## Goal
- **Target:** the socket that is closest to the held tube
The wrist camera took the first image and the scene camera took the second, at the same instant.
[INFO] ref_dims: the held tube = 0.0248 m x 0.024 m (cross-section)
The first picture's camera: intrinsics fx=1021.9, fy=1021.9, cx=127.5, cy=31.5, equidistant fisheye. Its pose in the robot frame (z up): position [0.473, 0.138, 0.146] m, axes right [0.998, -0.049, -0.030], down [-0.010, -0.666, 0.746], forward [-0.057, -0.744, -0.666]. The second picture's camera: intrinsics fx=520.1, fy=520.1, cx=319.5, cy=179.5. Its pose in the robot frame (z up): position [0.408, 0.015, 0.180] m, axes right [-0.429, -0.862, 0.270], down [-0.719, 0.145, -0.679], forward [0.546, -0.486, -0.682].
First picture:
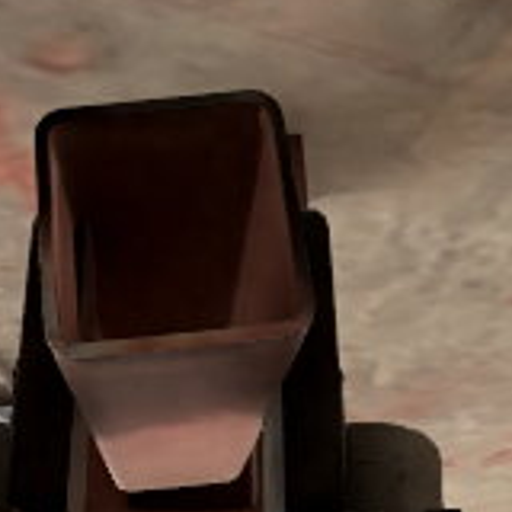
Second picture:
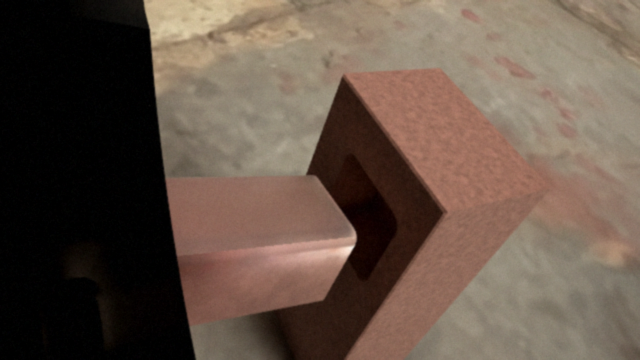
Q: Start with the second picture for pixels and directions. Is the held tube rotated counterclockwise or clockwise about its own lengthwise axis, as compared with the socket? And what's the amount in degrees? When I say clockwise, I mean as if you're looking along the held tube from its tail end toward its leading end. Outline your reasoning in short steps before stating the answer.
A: Across its leading end, its midline runs from (296, 206) to (339, 272)
Matched to the socket, that would run from (298, 202) to (337, 276)
So it's rolled about 6° counterclockwise
Answer: Counterclockwise, 6 degrees
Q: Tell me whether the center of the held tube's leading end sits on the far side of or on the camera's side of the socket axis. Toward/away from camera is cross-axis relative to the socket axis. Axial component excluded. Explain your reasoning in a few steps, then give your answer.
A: The second picture: leading end at (316, 237), socket at (356, 218)
The first picture: leading end at (173, 423), socket at (189, 446)
Let g be the gap along the axis, d the offset away from the second picture's camera, and s the offset downward in the second picture
s ≈ 2.7 mm
In the second picture it looks 11.0 mm out along the axis: 0.85 g + 0.53 d - 0.01 s = 11.0
In the first picture it looks 4.4 mm out along the axis: 0.32 g + 0.81 d + 0.5 s = 4.4
Solving: g = 14.1 mm, d = -1.8 mm
Answer: Camera's side
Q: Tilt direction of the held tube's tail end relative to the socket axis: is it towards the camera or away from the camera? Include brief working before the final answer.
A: If it were straight, the held tube would be seen about 62° from end-on
It's seen about 55° from end-on
Its tail end leans 62 - 55 = 7° towards the camera, so its leading end points away from the camera
Answer: Towards
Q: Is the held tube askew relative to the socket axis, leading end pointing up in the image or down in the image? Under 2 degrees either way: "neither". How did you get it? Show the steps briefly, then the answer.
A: Leading end at (316, 237)
30 mm back along its center line: (207, 249)
If it were straight, that would be at (202, 263)
The difference has a component of 13.3 px up in the image
At about 4.47 px/mm, that's 13.3 / 4.47 = 3.0 mm
Its tail end leans asin(3.0 / 30) = 6° that way, so its leading end points down in the image
Answer: Down
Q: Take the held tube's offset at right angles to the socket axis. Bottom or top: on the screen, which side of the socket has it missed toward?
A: bottom
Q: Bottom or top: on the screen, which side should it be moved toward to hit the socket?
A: top
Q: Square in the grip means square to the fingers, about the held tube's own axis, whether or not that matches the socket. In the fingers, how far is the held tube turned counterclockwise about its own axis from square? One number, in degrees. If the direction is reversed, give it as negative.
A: 7
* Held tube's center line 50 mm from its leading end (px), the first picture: (172, 363)
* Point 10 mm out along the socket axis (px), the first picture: (190, 429)
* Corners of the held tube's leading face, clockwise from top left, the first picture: (104, 366), (228, 354), (244, 479), (115, 492)
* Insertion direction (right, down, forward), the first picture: [0.05, 0.67, 0.74]
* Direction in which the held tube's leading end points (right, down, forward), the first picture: [0.04, 0.53, 0.85]
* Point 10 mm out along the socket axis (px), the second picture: (325, 225)
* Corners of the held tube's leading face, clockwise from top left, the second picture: (312, 170), (360, 236), (320, 305), (281, 238)
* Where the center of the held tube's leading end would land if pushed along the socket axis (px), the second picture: (362, 227)
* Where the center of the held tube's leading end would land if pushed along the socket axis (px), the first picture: (173, 446)
